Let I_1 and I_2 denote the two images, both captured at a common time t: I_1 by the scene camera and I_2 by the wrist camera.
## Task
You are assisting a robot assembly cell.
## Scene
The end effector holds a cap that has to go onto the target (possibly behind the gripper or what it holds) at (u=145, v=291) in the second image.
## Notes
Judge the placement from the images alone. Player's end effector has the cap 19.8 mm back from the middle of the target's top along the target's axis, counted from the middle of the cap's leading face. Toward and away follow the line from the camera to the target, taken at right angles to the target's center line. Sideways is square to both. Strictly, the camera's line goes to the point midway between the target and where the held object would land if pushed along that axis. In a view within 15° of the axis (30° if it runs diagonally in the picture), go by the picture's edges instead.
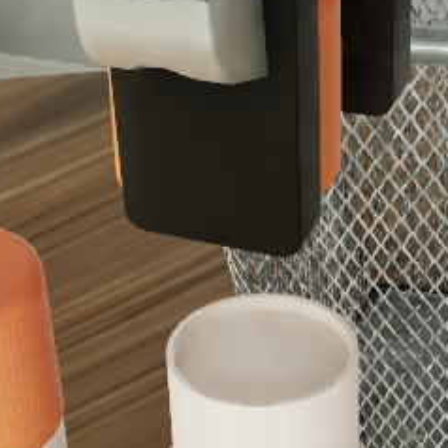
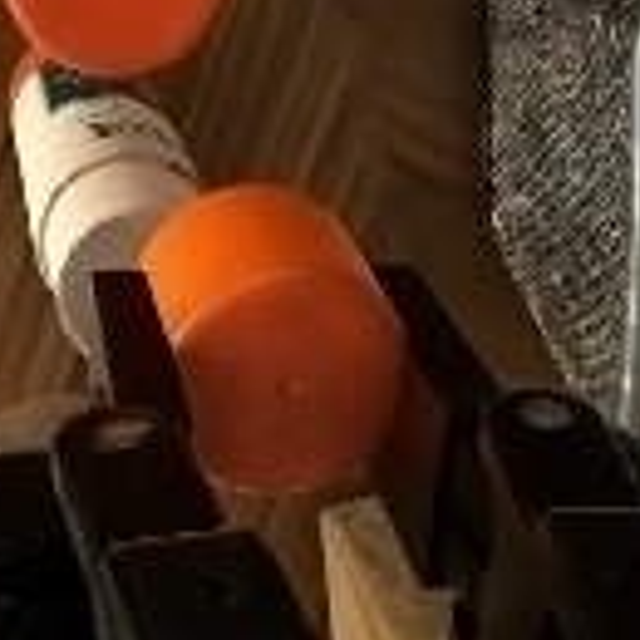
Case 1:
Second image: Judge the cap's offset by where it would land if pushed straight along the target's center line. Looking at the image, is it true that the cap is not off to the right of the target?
No
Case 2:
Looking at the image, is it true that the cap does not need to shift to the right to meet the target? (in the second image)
Yes
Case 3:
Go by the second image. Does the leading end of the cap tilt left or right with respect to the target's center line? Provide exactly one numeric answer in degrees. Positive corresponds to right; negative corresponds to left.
2
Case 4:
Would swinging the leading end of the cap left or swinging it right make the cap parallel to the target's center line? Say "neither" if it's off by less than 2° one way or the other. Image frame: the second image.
neither
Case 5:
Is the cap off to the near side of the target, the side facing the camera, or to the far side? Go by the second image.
near
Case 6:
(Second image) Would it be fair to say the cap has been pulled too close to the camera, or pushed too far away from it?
pulled
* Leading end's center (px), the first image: (227, 163)
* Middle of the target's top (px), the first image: (261, 347)
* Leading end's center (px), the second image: (247, 293)
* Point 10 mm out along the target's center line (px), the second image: (155, 321)
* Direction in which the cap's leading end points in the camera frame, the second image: [-0.02, -0.41, 0.91]
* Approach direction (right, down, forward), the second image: [-0.04, -0.38, 0.92]
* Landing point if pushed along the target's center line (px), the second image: (217, 235)
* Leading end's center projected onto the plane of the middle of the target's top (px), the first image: (235, 295)
